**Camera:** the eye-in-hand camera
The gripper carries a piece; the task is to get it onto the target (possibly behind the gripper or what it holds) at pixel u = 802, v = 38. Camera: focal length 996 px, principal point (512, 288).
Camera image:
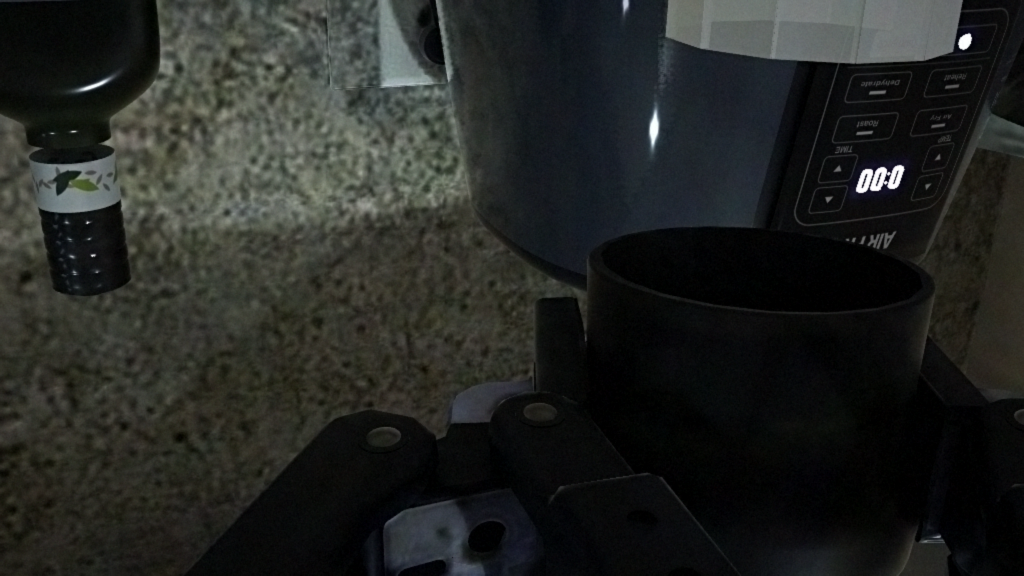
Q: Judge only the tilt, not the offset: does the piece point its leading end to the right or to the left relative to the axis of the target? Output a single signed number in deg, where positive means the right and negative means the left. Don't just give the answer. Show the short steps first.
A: Leading end at (756, 262)
30 mm back along its center line: (738, 458)
If it were straight, that would be at (733, 448)
The difference has a component of 6.1 px to the right
At about 6.92 px/mm, that's 6.1 / 6.92 = 0.9 mm
Its back end leans asin(0.9 / 30) = 2° that way, so its leading end points to the left
Final answer: -2
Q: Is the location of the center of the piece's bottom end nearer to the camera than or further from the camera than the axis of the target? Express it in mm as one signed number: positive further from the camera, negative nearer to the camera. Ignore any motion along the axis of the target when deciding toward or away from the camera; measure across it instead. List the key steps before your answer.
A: Leading end at (756, 262), target at (802, 38)
Gap along the axis ≈ 27.0 mm
Pushed straight on, it lands at (781, 65)
Its miss has a component of 28.6 px nearer to the camera
Scale that way ≈ 1.13 px/mm
Offset = 28.6 / 1.13 = 25.3 mm
Final answer: -25.3
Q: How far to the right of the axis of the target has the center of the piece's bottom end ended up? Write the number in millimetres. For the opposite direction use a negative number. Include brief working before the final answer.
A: Leading end at (756, 262), target at (802, 38)
Gap along the axis ≈ 27.0 mm
Pushed straight on, it lands at (781, 65)
Its miss has a component of 17.9 px to the left
Scale that way ≈ 7.42 px/mm
Offset = 17.9 / 7.42 = 2.4 mm
Final answer: -2.4
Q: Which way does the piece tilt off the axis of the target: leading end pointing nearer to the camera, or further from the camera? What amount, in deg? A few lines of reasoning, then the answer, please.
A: Leading end at (756, 262)
30 mm back along its center line: (738, 458)
If it were straight, that would be at (733, 448)
The difference has a component of 10.1 px nearer to the camera
At about 3.49 px/mm, that's 10.1 / 3.49 = 2.9 mm
Its back end leans asin(2.9 / 30) = 6° that way, so its leading end points further from the camera
Final answer: 6° further
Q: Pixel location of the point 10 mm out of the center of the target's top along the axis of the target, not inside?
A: (794, 104)
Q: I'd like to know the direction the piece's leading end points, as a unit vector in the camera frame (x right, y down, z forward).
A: [0.02, -0.96, -0.29]
